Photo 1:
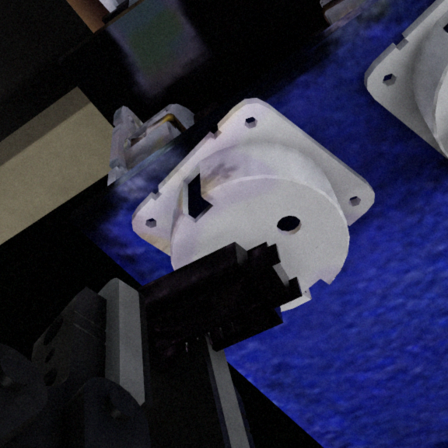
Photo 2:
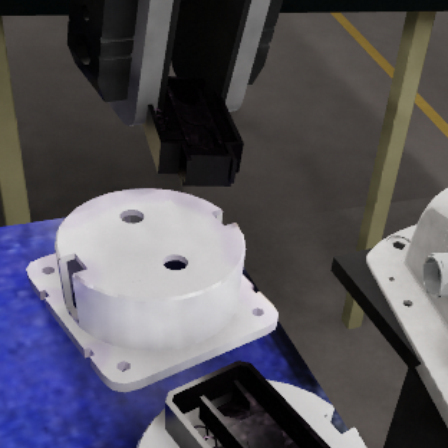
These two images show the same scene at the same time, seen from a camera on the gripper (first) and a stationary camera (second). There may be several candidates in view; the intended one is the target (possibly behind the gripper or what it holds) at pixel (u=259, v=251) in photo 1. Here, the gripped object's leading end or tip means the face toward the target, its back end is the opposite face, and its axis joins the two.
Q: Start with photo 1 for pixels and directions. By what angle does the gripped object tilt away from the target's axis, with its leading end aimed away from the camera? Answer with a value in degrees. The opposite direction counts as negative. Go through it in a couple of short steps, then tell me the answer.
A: Leading end at [206, 294]
10 mm back along its center line: [208, 326]
If it were straight, that would be at [209, 329]
The difference has a component of 2.8 px nearer to the camera
At about 3.68 px/mm, that's 2.8 / 3.68 = 0.8 mm
Its back end leans asin(0.8 / 10) = 5° that way, so its leading end points further from the camera
Answer: +5

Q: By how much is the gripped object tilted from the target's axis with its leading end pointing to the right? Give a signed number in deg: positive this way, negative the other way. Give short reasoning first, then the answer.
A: Leading end at [206, 294]
10 mm back along its center line: [208, 326]
If it were straight, that would be at [209, 329]
The difference has a component of 0.7 px to the left
At about 5.08 px/mm, that's 0.7 / 5.08 = 0.1 mm
Its back end leans asin(0.1 / 10) = 1° that way, so its leading end points to the right
Answer: +1

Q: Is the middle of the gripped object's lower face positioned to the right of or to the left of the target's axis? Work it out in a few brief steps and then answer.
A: Leading end at [206, 294], target at [259, 251]
Gap along the axis ≈ 18.0 mm
Pushed straight on, it lands at [201, 241]
Its miss has a component of 55.9 px to the left
Scale that way ≈ 4.36 px/mm
Offset = 55.9 / 4.36 = 12.8 mm
Answer: Left

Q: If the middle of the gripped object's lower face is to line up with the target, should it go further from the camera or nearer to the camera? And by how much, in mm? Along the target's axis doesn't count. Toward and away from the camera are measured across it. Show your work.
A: Photo 1: leading end at [206, 294], target at [259, 251]
Photo 2: leading end at [188, 143], target at [153, 238]
Let g be the gap along the axis, d the offset away from photo 1's camera, and s the offset to the right in photo 1
s ≈ -12.8 mm
In photo 1 it looks 6.9 mm out along the axis: 0.63 g + 0.77 d + 0.05 s = 6.9
In photo 2 it looks 7.7 mm across the axis (right is positive): -0.98 d - 0.21 s = 7.7
Solving: g = 18.2 mm, d = -5.1 mm
Answer: 5.1 mm further

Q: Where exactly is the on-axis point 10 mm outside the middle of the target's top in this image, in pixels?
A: [265, 279]

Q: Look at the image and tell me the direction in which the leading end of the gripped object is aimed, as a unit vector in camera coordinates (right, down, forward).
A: [0.01, -0.50, 0.86]

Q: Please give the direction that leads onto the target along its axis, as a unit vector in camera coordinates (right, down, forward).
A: [-0.01, -0.56, 0.83]

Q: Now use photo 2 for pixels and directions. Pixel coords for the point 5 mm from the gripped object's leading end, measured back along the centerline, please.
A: [190, 123]

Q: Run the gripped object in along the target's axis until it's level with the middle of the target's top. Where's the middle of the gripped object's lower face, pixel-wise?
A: [186, 210]
